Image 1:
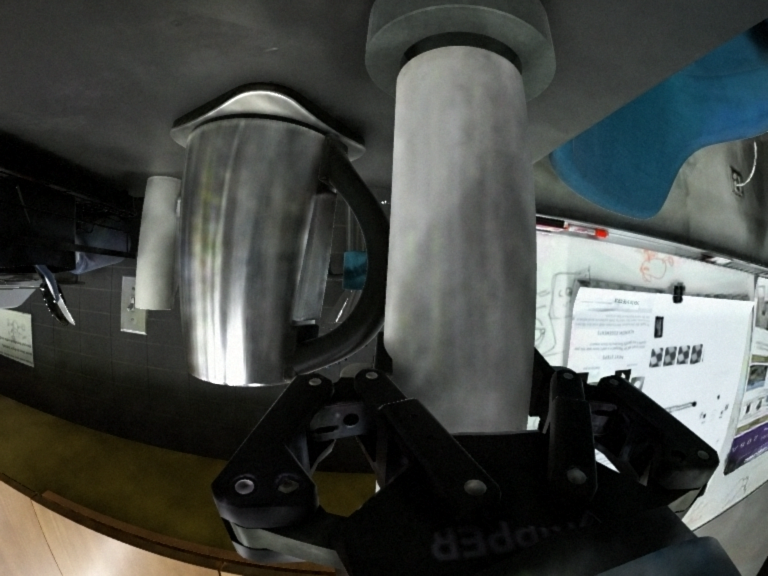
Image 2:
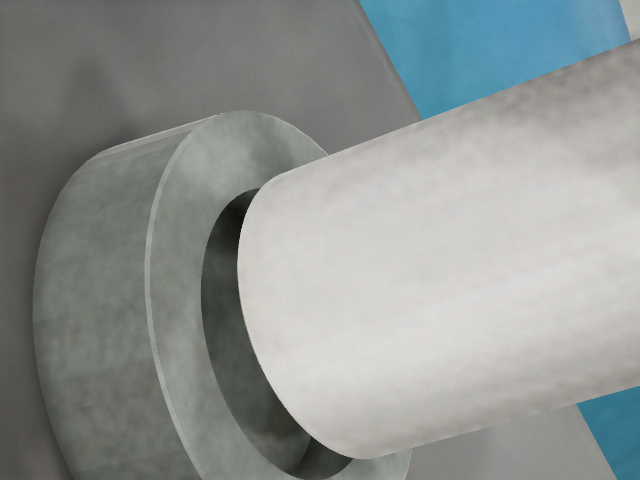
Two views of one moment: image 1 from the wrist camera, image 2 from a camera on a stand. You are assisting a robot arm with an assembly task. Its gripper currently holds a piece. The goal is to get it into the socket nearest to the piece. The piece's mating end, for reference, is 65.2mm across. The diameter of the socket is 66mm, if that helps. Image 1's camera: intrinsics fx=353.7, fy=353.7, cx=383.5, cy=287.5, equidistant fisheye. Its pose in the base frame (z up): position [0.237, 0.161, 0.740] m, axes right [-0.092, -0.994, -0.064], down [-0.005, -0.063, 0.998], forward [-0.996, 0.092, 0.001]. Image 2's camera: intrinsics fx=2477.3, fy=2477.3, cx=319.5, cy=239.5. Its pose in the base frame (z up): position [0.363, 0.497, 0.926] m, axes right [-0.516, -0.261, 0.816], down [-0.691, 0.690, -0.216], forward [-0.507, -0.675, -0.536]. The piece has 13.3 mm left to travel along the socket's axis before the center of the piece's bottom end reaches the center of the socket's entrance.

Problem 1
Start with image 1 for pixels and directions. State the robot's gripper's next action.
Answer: Swing the piece's rear end 4.2° farther from the camera, pivoting on its leading end. Move the piece 1 mm right and 3 mm farther from the camera. Then guide it straight in.
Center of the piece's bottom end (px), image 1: (459, 86)
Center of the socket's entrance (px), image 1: (460, 70)
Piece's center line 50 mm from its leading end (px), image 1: (462, 172)
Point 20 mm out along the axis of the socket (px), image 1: (461, 100)
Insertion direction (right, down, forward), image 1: [0.06, -1.00, 0.00]
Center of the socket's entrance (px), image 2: (292, 333)
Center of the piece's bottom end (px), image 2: (331, 314)
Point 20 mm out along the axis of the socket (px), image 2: (366, 315)
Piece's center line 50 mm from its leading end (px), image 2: (521, 250)
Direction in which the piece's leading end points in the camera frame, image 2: [-0.78, 0.28, 0.56]
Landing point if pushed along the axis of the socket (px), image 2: (282, 326)
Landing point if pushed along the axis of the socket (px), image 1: (459, 66)
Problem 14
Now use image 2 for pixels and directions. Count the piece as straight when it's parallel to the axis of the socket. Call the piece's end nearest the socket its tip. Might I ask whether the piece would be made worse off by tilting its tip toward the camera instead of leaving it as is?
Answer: No
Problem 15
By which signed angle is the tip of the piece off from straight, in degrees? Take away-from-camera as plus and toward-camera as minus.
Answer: +1.9°
